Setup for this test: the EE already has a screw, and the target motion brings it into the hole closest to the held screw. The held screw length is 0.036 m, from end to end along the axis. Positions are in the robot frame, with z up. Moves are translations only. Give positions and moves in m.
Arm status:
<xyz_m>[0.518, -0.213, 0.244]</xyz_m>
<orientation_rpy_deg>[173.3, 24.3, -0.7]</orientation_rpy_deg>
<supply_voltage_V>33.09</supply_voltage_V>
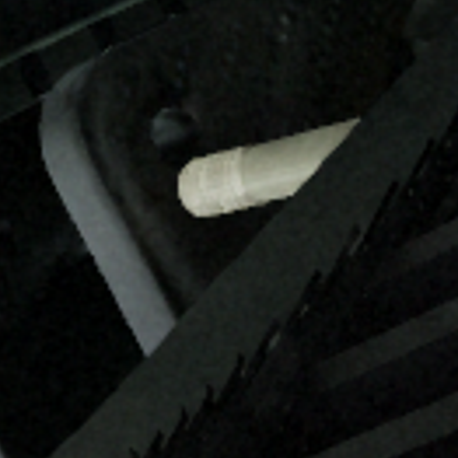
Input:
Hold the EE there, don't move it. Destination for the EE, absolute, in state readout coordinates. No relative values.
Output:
[0.518, -0.213, 0.244]
